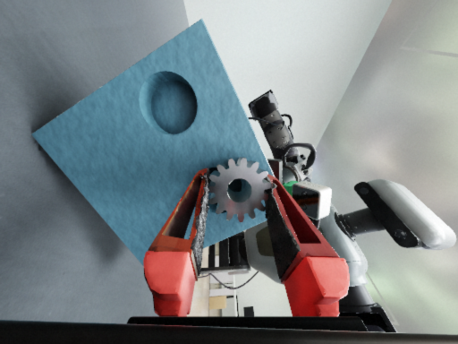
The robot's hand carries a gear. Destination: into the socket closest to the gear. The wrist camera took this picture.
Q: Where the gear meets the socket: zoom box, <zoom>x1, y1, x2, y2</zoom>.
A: <zoom>170, 110, 340, 280</zoom>
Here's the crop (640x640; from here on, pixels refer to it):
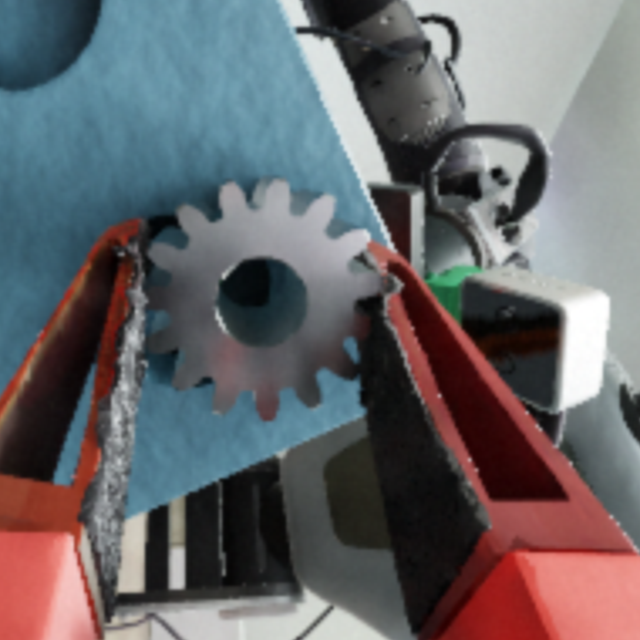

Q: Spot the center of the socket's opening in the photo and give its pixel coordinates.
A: [183, 304]

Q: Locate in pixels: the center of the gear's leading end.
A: [251, 273]

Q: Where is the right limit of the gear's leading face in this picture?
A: [348, 277]

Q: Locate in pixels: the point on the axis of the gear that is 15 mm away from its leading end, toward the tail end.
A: [256, 289]

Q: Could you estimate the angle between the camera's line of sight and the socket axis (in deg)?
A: 22.7

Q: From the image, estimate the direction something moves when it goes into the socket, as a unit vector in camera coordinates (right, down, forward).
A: [0.00, -0.24, 0.97]

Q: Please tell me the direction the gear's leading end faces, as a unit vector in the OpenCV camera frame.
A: [-0.01, -0.11, 0.99]

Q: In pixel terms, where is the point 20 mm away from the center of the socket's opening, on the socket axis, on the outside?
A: [175, 344]

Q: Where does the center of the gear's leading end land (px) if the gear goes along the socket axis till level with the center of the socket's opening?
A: [250, 268]

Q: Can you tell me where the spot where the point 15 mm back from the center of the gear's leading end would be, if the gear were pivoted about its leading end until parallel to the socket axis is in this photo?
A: [256, 298]

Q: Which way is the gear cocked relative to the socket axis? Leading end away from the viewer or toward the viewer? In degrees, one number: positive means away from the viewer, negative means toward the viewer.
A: 7.4

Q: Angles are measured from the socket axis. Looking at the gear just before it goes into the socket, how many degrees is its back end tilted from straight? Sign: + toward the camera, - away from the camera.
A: +7.4°

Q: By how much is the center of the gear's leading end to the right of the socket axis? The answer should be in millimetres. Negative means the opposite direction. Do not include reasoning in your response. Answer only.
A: 15.1

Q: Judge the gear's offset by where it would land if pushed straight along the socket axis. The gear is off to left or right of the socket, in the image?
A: Right

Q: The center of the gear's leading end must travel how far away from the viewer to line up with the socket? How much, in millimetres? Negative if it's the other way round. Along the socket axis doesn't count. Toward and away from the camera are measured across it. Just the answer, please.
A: 9.4

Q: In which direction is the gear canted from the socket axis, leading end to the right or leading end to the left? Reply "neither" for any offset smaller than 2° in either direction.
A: neither
